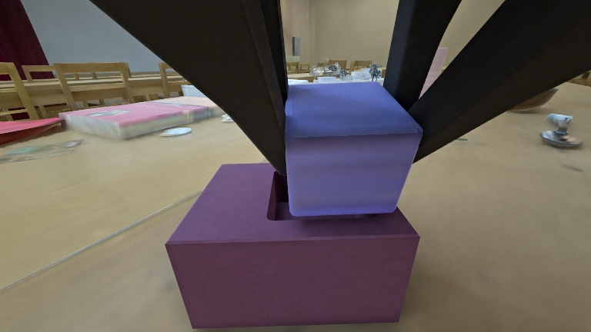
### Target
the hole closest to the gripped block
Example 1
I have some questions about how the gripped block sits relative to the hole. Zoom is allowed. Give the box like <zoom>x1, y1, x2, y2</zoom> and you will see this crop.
<zoom>170, 22, 480, 332</zoom>
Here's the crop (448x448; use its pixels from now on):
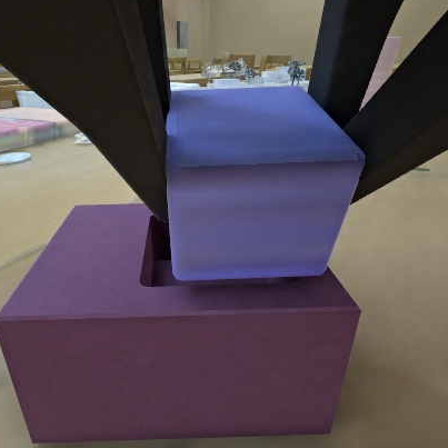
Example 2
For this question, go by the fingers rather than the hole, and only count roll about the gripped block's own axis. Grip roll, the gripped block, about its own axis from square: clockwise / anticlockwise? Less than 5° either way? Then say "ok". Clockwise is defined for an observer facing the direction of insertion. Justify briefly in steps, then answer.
Across its bottom, its midline runs from (172, 230) to (301, 225)
Square in the fingers, that would run from (172, 229) to (301, 226)
So it's rolled about 1° anticlockwise
So: ok
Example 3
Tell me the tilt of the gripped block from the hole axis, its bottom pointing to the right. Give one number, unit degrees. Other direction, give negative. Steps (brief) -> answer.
Bottom at (237, 227)
20 mm back along its center line: (245, 146)
If it were straight, that would be at (241, 137)
The difference has a component of 2.7 px to the right
At about 5.34 px/mm, that's 2.7 / 5.34 = 0.5 mm
Its back end leans asin(0.5 / 20) = 1° that way, so its bottom points to the left
So: -1
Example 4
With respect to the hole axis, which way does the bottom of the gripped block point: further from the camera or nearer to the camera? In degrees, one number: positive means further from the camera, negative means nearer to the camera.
15
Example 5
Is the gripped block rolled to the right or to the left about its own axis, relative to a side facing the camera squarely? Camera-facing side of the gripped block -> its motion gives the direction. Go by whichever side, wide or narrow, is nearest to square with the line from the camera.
Right
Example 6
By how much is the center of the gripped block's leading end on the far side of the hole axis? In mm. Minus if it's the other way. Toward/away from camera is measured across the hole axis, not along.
-3.8
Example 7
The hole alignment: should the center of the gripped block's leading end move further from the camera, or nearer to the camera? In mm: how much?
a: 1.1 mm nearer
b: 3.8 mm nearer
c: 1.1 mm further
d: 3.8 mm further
d
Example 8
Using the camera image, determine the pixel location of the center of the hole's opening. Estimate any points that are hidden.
(211, 241)
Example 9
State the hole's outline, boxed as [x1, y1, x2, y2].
[138, 211, 301, 287]
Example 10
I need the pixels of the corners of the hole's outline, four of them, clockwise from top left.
(150, 214), (260, 211), (301, 282), (138, 287)
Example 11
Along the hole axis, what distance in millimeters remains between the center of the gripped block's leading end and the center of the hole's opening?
6.1 mm
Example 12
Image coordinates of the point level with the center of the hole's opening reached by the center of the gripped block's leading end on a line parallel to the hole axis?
(235, 251)
